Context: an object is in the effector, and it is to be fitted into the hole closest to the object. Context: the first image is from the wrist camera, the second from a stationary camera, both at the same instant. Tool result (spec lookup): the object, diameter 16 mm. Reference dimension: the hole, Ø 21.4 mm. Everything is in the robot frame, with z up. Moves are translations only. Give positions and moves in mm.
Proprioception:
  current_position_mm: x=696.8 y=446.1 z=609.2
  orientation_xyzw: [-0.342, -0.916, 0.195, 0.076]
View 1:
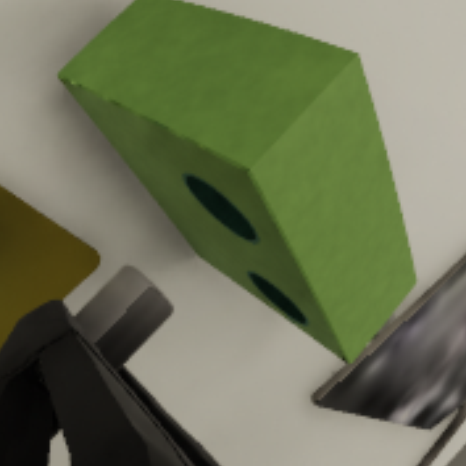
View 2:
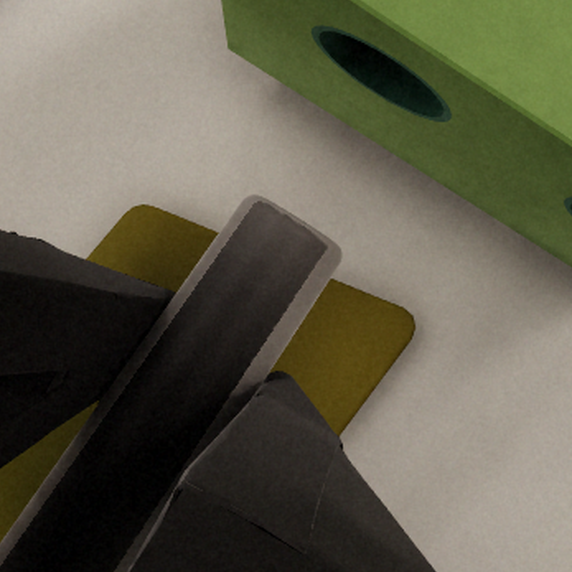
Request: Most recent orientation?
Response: [-0.342, -0.916, 0.195, 0.076]
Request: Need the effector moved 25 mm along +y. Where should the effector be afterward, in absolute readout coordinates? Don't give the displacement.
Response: x=696.8 y=471.1 z=609.2
